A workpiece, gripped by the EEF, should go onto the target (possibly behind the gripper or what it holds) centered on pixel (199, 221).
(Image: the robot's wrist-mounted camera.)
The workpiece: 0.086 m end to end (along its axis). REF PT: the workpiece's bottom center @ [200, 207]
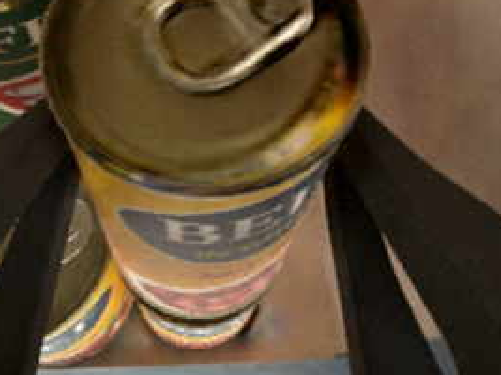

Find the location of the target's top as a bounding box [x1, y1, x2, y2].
[110, 134, 286, 327]
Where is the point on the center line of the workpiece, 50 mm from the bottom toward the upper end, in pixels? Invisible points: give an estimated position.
[203, 126]
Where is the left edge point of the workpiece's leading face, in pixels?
[105, 206]
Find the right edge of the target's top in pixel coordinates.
[288, 221]
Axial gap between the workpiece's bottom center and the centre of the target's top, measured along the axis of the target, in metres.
Unclear when looking along the axis: probably 0.000 to 0.018 m. A look from the side would settle it.
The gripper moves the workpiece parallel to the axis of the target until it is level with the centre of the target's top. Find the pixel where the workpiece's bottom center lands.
[199, 220]
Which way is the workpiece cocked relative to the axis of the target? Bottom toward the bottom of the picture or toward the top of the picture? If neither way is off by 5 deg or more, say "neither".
neither
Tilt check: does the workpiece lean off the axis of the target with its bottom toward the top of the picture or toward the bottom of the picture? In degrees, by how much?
Down, 3.2 deg
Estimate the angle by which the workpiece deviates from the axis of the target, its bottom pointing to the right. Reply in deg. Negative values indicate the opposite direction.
-0.1
